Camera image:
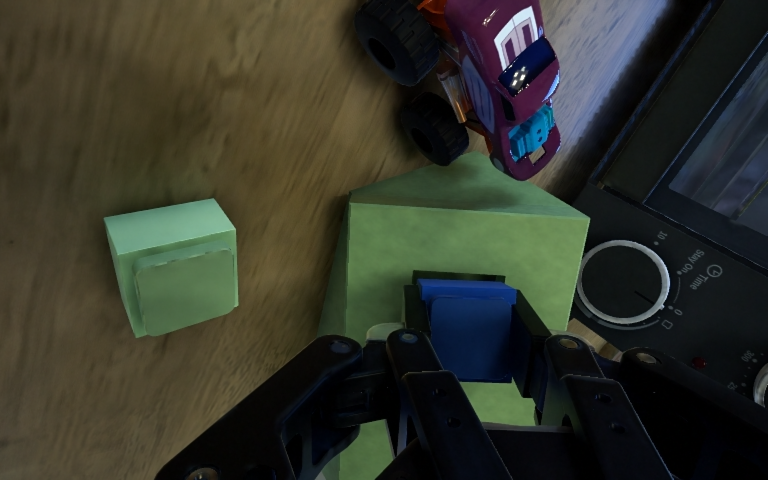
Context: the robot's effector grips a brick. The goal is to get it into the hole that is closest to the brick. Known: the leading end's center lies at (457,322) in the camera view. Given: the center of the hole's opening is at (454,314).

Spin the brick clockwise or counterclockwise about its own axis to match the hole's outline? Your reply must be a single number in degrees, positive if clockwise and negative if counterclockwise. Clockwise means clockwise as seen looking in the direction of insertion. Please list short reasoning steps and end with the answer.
Across its leading end, its midline runs from (414,320) to (499,323)
Matched to the hole, that would run from (415,319) to (499,324)
So it's rolled about 1° counterclockwise
Answer: 1
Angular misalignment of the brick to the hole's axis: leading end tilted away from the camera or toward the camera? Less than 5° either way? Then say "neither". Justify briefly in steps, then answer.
Leading end at (457,322)
20 mm back along its center line: (467,335)
If it were straight, that would be at (466,350)
The difference has a component of 13.1 px toward the camera
At about 2.6 px/mm, that's 13.1 / 2.6 = 5.0 mm
Its back end leans asin(5.0 / 20) = 14° that way, so its leading end points away from the camera
Answer: away
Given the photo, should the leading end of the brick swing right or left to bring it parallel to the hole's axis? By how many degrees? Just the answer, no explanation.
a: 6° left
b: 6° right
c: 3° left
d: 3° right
b
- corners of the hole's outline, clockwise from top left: (412,269), (505,275), (492,357), (405,351)
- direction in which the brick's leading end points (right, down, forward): [-0.01, -0.04, 1.00]
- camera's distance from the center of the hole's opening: 18.1 cm
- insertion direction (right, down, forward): [0.00, -0.31, 0.95]
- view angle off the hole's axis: 29°
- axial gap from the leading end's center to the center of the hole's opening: 6.3 mm
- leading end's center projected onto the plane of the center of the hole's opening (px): (454,314)
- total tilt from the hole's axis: 16°
